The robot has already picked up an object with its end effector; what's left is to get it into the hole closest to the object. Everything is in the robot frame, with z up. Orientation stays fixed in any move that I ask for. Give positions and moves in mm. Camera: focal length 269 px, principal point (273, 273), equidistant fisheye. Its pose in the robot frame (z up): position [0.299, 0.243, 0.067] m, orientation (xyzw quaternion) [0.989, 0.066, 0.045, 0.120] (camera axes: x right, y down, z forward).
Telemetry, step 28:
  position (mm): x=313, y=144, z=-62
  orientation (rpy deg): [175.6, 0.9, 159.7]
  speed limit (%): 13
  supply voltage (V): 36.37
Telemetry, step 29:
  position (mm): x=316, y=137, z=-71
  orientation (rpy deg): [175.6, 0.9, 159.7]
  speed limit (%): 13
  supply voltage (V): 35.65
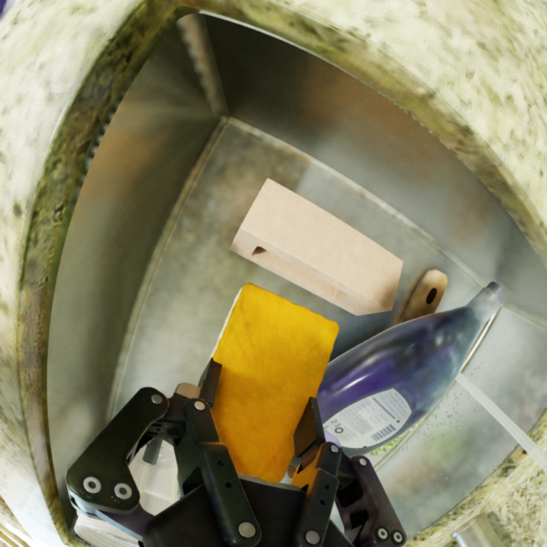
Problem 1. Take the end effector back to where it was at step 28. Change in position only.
x=-3, y=7, z=9
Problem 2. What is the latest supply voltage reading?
35.65 V
